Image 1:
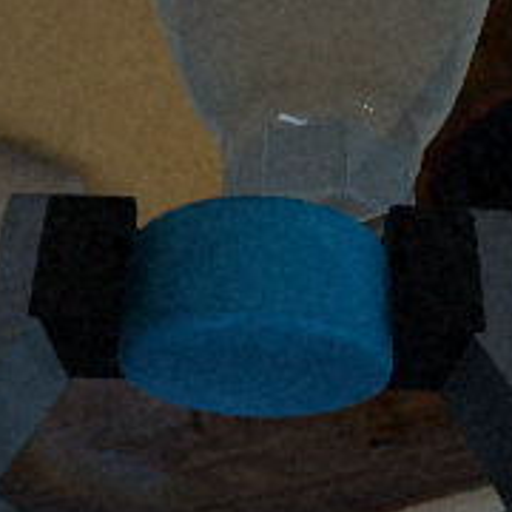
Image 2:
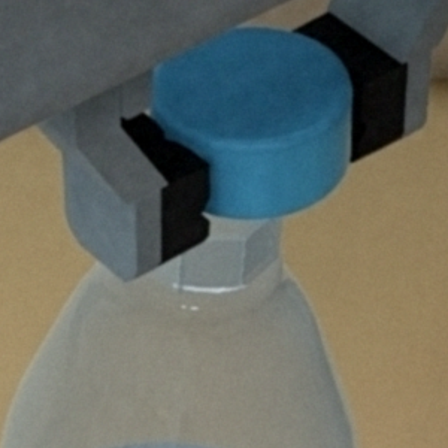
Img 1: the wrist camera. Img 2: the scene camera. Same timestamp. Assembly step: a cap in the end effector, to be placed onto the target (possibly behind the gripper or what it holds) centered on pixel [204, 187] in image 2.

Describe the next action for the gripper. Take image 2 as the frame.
Swing the cap's rear end 5 degrees to the right and 4 degrees toward the viewer, pivoting on its leading end. Move the cap 7 mm to the left and 4 mm toward the viewer. Then slide it straight on.

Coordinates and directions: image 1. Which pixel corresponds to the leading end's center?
(259, 260)

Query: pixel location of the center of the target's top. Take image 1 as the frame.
(320, 251)

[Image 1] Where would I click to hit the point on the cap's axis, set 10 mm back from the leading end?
(255, 338)

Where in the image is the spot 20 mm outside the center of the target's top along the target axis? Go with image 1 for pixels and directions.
(318, 398)

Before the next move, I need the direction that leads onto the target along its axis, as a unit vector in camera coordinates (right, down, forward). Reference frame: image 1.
[0.06, -0.83, 0.56]

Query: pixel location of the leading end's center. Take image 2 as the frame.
(250, 160)

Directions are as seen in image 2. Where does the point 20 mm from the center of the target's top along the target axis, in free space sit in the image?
(212, 89)

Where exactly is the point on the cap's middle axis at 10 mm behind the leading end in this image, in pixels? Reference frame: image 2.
(250, 108)

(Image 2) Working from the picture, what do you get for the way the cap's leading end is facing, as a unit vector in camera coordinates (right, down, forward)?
[0.02, 0.73, 0.68]

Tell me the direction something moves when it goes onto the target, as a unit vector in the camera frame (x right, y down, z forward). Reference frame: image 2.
[-0.06, 0.68, 0.74]

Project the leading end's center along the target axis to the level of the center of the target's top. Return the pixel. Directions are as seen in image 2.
(249, 175)

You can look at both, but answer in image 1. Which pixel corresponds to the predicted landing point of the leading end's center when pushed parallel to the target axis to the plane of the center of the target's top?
(260, 238)

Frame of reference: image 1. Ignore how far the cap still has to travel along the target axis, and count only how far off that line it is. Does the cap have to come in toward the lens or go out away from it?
out

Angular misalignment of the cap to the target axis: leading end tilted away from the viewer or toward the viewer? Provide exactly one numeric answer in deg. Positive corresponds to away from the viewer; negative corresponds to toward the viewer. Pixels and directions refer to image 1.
-7
